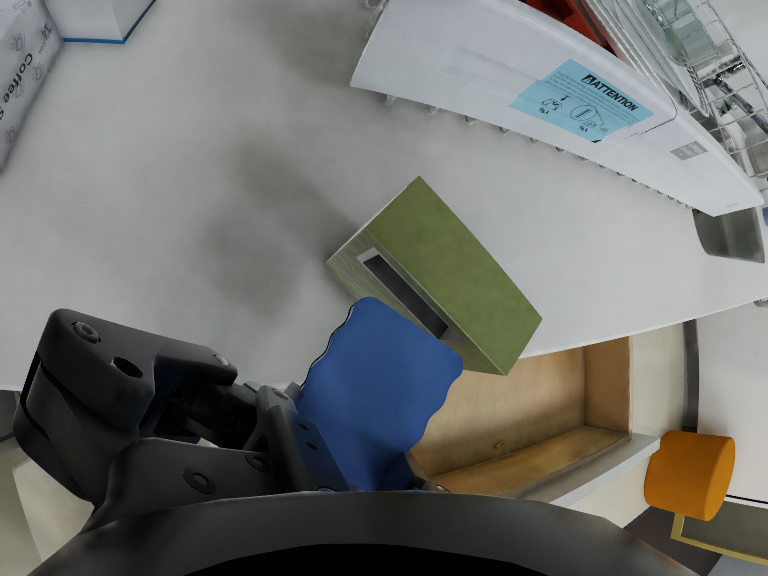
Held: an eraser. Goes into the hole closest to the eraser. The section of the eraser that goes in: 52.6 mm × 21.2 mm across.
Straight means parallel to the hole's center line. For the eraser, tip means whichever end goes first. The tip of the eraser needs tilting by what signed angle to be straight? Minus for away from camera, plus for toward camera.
-8°

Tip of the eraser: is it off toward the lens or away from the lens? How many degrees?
Toward the lens, 8°

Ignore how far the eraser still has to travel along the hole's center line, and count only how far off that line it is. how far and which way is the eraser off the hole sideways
7.9 mm right

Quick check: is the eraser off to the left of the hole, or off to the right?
It's off to the right.

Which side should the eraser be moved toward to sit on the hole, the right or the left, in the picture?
left

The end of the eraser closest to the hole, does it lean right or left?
It leans left.

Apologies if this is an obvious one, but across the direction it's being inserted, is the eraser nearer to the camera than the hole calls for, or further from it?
nearer

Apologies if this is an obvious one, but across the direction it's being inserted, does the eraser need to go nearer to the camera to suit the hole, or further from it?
further

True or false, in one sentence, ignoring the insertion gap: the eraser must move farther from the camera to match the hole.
True, it must move farther from the camera.
